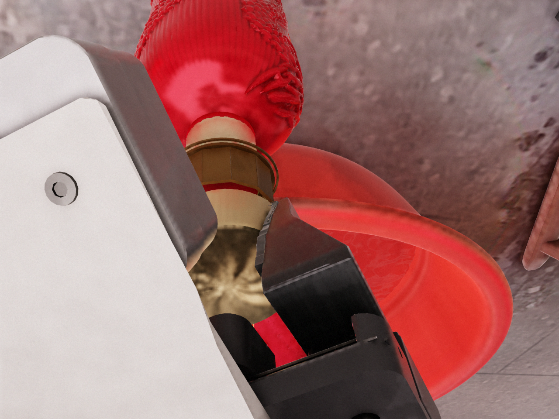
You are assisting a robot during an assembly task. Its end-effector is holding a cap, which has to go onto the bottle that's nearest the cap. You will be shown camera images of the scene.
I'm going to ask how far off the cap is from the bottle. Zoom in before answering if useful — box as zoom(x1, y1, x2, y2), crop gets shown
zoom(90, 100, 340, 350)
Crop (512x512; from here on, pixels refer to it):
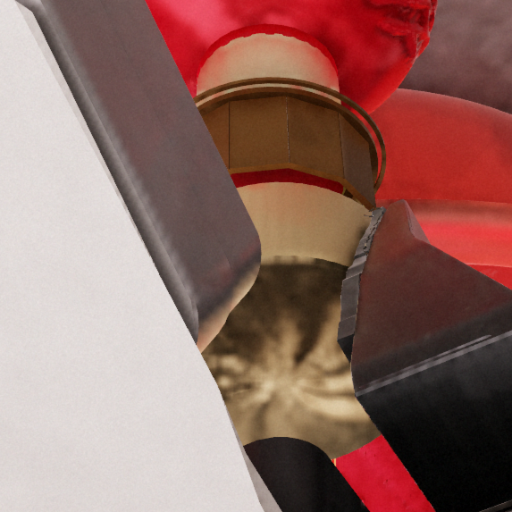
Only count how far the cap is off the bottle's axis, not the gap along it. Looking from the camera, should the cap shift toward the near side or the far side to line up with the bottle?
Far side
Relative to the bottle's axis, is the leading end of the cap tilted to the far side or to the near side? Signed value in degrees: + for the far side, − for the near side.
14
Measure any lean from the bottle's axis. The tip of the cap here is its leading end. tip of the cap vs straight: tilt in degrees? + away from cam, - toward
+14°
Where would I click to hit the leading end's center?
(279, 288)
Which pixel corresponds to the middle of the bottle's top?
(274, 238)
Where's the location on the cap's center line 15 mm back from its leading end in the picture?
(280, 342)
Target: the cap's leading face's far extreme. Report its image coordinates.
(282, 383)
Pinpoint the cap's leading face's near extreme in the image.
(276, 180)
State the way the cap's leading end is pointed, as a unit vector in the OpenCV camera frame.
[-0.10, -0.58, 0.81]
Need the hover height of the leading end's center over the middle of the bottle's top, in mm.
14
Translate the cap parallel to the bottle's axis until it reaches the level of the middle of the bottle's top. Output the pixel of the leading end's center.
(277, 230)
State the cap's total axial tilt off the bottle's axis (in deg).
14
